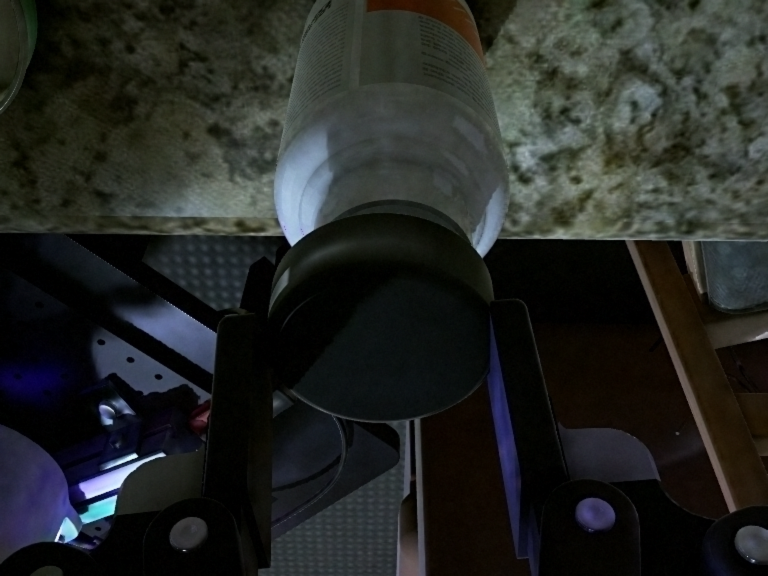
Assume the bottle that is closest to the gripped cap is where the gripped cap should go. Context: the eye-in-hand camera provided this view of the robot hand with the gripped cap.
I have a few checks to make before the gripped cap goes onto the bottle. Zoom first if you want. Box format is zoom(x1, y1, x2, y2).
zoom(150, 90, 530, 470)
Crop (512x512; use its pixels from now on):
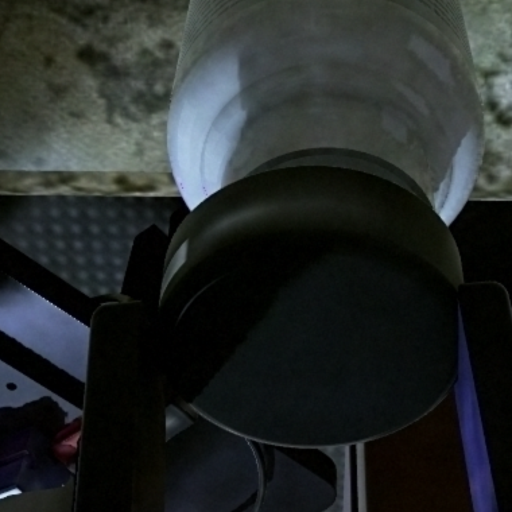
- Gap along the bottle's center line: 8.4 mm
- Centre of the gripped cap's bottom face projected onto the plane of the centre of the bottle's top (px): (313, 241)

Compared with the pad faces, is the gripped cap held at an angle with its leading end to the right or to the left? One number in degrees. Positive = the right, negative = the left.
0.6
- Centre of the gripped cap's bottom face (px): (312, 279)
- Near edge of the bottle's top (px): (327, 146)

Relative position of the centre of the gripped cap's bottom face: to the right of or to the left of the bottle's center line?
Left

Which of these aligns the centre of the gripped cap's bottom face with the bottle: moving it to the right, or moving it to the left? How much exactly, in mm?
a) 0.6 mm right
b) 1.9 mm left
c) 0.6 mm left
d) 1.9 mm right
d
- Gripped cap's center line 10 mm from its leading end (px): (313, 333)

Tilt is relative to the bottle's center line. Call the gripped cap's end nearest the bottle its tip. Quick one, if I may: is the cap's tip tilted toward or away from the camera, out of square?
Toward
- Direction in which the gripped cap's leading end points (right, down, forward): [-0.01, -0.69, 0.73]
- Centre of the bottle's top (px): (326, 241)
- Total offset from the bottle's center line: 1.9 mm
